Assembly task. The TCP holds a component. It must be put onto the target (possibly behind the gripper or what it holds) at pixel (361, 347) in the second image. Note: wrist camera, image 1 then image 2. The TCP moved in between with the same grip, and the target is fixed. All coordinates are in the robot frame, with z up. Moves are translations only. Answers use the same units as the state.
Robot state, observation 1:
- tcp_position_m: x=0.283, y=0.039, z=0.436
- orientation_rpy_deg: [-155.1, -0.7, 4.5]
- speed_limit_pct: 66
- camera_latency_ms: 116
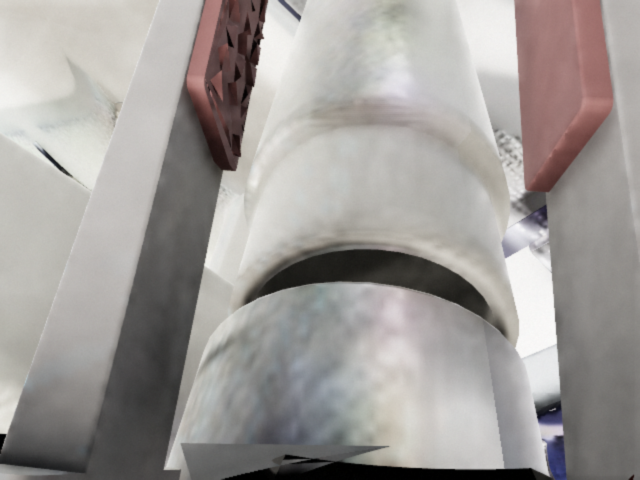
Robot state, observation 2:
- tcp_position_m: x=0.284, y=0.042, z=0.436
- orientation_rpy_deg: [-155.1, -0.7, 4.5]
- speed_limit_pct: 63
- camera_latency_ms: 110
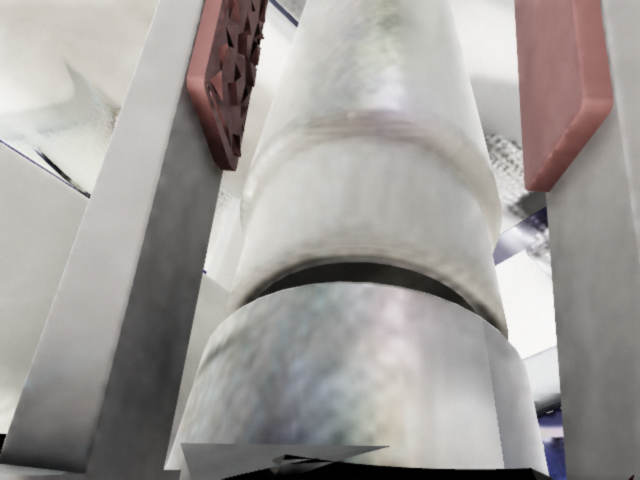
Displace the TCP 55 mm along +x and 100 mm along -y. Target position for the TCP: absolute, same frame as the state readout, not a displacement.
x=0.339, y=-0.058, z=0.436

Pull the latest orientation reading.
[-155.1, -0.7, 4.5]

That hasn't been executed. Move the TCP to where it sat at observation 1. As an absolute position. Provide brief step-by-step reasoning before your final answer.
Now at x=0.284, y=0.042, z=0.436
Move by x=-0.001, y=-0.003, z=0.000
x: 0.284 - 0.001 = 0.283
y: 0.042 - 0.003 = 0.039
z: 0.436 + 0.000 = 0.436
Final answer: x=0.283, y=0.039, z=0.436

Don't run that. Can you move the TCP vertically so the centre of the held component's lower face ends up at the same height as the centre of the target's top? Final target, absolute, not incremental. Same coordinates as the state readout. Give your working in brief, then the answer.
Now at x=0.284, y=0.042, z=0.436
Move by x=0.000, y=0.000, z=-0.003
x: 0.284 + 0.000 = 0.284
y: 0.042 + 0.000 = 0.042
z: 0.436 - 0.003 = 0.433
Final answer: x=0.284, y=0.042, z=0.433
